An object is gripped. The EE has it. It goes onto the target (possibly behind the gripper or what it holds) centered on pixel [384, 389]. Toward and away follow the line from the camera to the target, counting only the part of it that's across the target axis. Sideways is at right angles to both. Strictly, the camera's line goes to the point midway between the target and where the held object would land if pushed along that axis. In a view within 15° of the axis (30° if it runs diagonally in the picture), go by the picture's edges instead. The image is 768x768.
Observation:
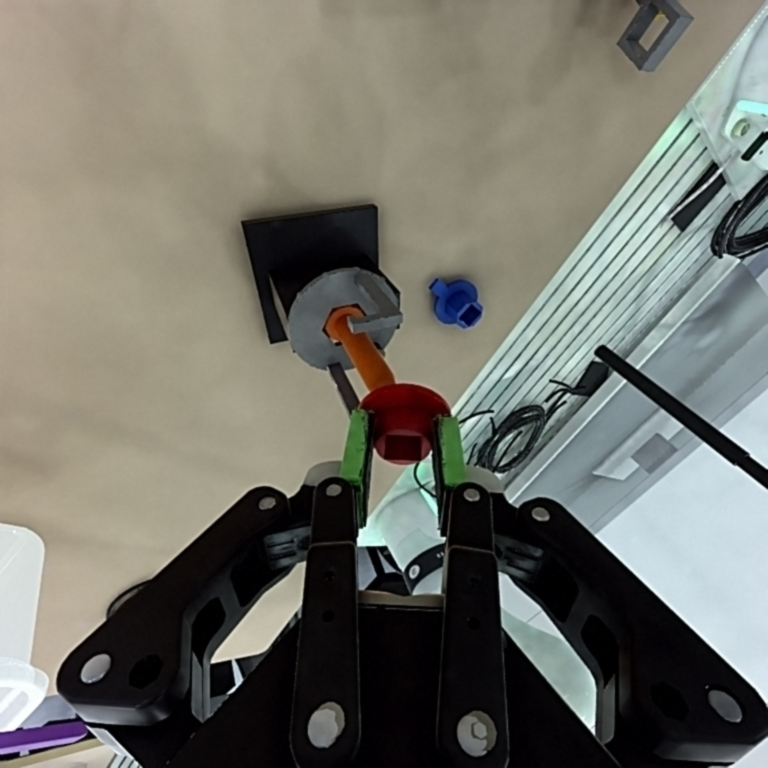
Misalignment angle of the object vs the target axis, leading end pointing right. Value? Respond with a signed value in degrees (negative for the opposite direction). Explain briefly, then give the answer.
Leading end at [403, 418]
10 mm back along its center line: [403, 436]
If it were straight, that would be at [413, 435]
The difference has a component of 9.7 px left
At about 2.49 px/mm, that's 9.7 / 2.49 = 3.9 mm
Its back end leans asin(3.9 / 10) = 23° that way, so its leading end points right
Final answer: 23
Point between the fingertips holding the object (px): [403, 435]
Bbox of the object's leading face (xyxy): [356, 382, 451, 449]
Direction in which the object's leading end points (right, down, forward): [0.06, -0.65, 0.76]
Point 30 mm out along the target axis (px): [412, 434]
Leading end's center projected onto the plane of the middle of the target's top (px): [385, 388]
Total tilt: 25 degrees
